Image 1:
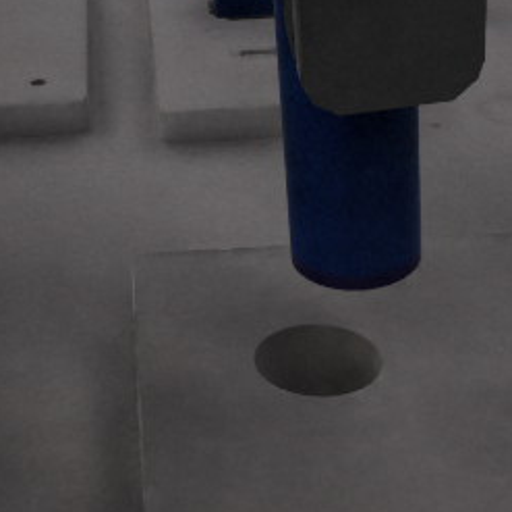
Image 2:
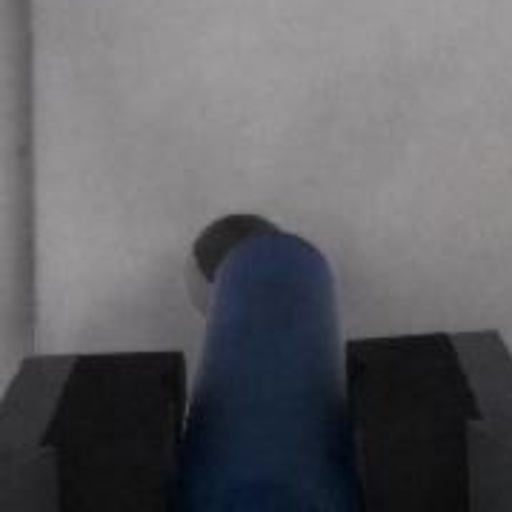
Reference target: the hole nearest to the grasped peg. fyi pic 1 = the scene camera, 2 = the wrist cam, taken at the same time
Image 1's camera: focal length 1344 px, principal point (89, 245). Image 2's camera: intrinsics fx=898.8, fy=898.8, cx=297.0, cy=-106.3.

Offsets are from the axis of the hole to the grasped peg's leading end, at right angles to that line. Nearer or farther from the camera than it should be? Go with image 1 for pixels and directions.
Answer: nearer
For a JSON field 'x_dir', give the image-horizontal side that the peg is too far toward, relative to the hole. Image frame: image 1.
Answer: right
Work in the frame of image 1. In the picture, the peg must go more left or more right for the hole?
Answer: More left
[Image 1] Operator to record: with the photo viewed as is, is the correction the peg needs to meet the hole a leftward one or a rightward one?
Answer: Leftward
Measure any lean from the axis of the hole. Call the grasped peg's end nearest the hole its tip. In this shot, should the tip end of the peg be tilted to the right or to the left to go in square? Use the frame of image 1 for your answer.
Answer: It should be tilted to the left.
